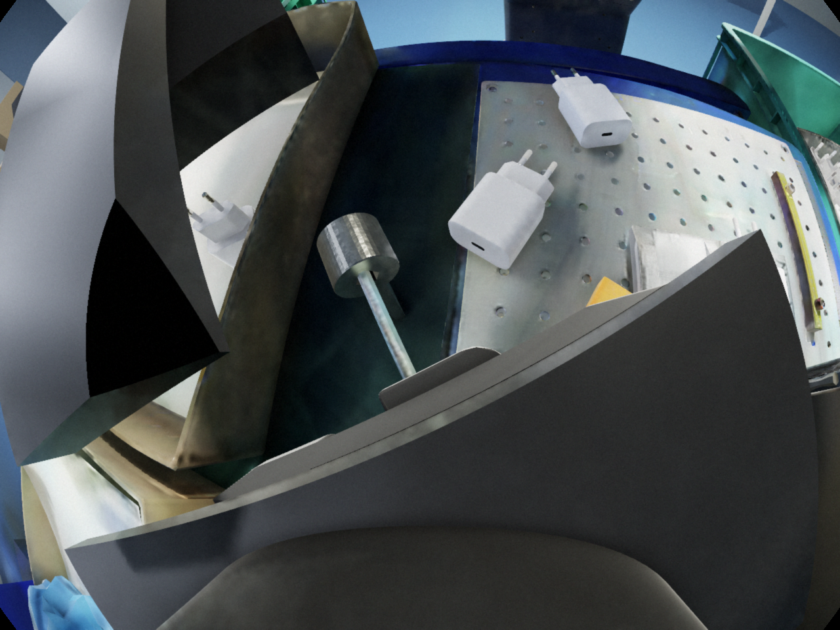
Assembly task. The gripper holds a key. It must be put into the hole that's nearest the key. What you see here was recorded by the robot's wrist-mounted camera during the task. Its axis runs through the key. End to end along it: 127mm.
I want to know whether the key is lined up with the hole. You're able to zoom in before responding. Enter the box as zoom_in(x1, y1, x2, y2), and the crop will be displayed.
zoom_in(310, 220, 410, 320)
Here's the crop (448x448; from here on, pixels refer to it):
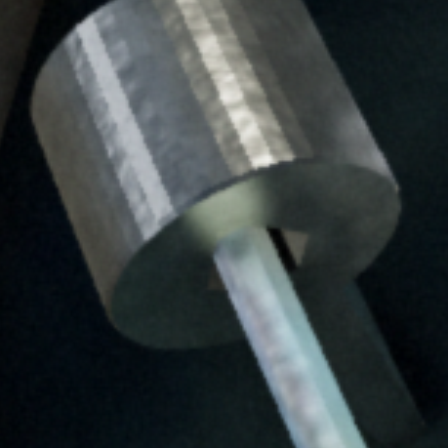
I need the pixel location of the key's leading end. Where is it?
(239, 242)
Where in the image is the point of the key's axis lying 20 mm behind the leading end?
(321, 428)
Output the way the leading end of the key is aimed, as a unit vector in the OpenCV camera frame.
[-0.42, -0.86, 0.30]
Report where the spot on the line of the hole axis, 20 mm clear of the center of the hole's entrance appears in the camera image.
(338, 436)
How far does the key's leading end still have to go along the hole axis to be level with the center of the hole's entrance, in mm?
1 mm
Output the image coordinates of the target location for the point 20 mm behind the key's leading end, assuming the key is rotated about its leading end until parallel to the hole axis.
(322, 425)
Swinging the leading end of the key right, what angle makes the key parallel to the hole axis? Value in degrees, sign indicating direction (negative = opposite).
-1
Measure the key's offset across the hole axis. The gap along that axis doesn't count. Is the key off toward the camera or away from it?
toward
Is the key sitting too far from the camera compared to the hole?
No
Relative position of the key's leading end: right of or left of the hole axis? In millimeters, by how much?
left, 1 mm
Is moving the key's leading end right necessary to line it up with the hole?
yes
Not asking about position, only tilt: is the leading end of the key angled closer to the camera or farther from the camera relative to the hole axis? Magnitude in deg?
closer, 2 deg
